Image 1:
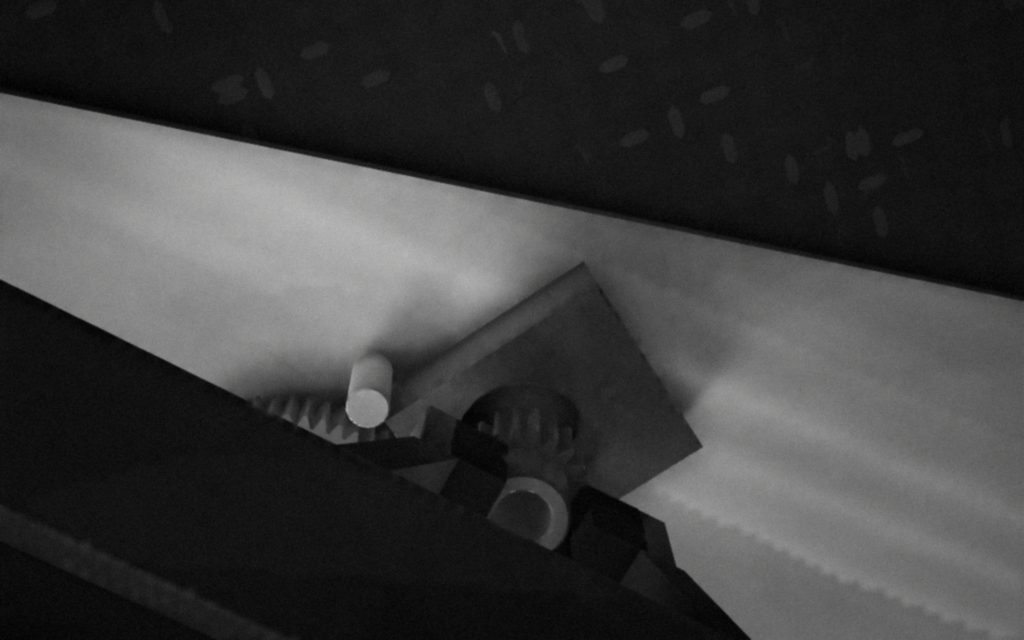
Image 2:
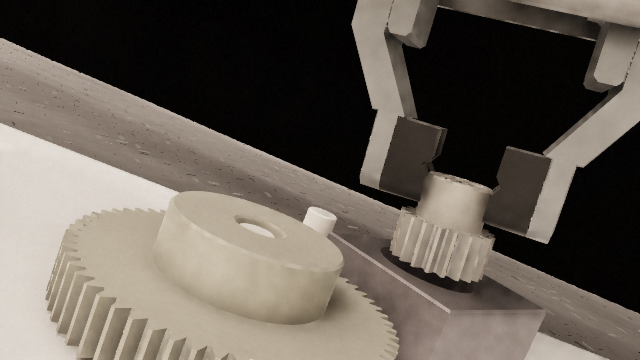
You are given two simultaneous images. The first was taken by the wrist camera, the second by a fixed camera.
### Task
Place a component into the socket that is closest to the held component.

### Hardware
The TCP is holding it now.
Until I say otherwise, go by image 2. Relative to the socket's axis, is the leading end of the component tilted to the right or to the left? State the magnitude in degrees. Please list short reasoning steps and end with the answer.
Leading end at [434, 262]
20 mm back along its center line: [460, 183]
If it were straight, that would be at [468, 185]
The difference has a component of 8.2 px to the left
At about 4.4 px/mm, that's 8.2 / 4.4 = 1.9 mm
Its back end leans asin(1.9 / 20) = 5° that way, so its leading end points to the right
=> 5 deg right

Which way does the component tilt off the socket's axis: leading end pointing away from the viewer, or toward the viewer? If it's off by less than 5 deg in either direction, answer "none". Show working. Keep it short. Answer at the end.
If it were straight, the component would be seen about 78° from end-on
It's seen about 76° from end-on
Its back end leans 78 - 76 = 2° toward the viewer, so its leading end points away from the viewer
=> none

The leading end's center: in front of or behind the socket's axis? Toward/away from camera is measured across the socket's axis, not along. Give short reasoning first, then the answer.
Image 2: leading end at [434, 262], socket at [426, 268]
Image 1: leading end at [522, 466], socket at [521, 445]
Let g be the gap along the axis, d the offset away from image 2's camera, and s the offset to the right in image 2
s ≈ 1.1 mm
In image 2 it looks 2.1 mm out along the axis: 0.97 g + 0.22 d = 2.1
In image 1 it looks 3.7 mm out along the axis: 0.41 g - 0.72 d + 0.55 s = 3.7
Solving: g = 2.8 mm, d = -2.7 mm
=> In front

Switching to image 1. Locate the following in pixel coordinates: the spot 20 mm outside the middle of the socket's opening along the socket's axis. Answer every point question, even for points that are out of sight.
[533, 494]

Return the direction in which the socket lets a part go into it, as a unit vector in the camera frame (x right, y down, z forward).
[-0.08, -0.29, 0.95]

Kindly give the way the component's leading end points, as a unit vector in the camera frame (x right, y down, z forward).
[0.01, -0.28, 0.96]

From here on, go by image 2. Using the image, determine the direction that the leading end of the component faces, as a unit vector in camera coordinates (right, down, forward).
[-0.26, 0.95, 0.16]

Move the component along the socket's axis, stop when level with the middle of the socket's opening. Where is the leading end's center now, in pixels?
[430, 273]

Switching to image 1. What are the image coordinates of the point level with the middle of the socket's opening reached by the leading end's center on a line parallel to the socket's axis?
[521, 459]

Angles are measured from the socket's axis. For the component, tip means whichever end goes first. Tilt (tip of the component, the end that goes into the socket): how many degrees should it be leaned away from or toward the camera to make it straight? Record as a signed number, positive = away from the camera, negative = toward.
-2°

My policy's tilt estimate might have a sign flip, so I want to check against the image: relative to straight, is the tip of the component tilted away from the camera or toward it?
The tip is tilted away from the camera.
